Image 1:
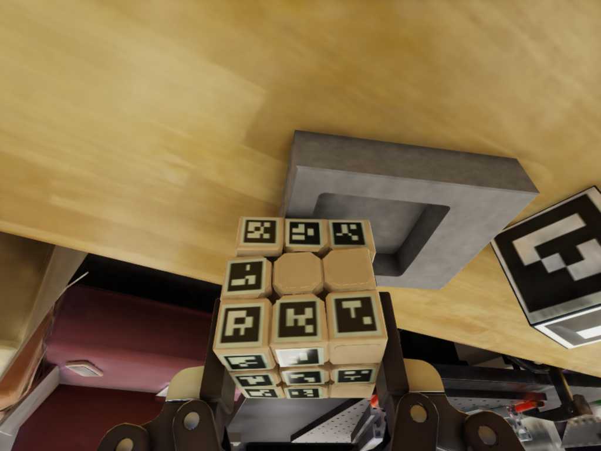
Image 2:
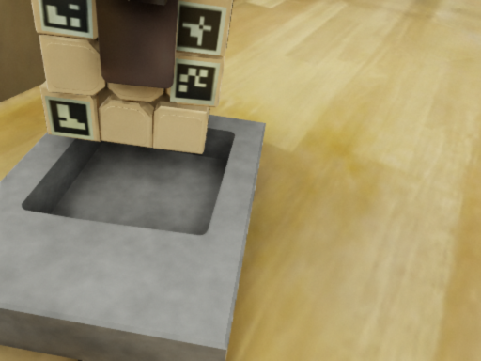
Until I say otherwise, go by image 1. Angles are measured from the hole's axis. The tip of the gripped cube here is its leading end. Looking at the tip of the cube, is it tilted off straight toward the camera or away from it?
Away

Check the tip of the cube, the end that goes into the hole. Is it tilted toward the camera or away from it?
Away from it

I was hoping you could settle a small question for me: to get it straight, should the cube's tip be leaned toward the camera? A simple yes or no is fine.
Yes

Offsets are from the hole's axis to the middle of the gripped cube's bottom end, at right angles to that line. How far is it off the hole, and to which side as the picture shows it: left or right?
31.4 mm to the left

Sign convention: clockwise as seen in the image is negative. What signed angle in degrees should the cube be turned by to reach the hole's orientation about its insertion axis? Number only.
-6.6

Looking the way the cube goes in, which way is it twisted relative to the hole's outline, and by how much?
Counterclockwise, 6.6°

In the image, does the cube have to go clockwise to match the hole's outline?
Yes.
